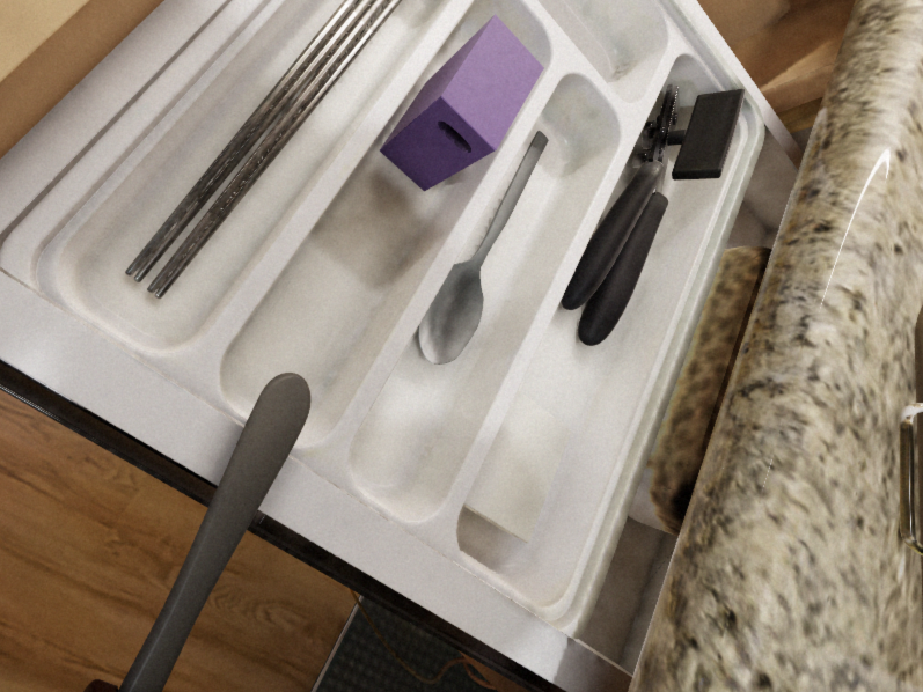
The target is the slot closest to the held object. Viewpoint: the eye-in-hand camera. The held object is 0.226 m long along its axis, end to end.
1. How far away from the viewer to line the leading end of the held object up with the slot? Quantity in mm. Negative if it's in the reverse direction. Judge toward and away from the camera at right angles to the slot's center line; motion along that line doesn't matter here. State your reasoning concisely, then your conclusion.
Leading end at (299, 375), slot at (454, 137)
Gap along the axis ≈ 130.6 mm
Pushed straight in, it lands at (454, 130)
Its miss has a component of 6.1 px toward the viewer
Scale that way ≈ 1.66 px/mm
Offset = 6.1 / 1.66 = 3.7 mm
=> 3.7
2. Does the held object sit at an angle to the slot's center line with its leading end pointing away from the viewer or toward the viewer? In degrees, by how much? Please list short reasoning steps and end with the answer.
If it were straight, the held object would be seen about 84° from end-on
It's seen about 72° from end-on
Its rear end leans 84 - 72 = 12° toward the viewer, so its leading end points away from the viewer
=> 12° away
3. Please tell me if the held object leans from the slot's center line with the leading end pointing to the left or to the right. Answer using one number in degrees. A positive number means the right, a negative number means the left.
-5
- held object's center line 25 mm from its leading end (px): (267, 436)
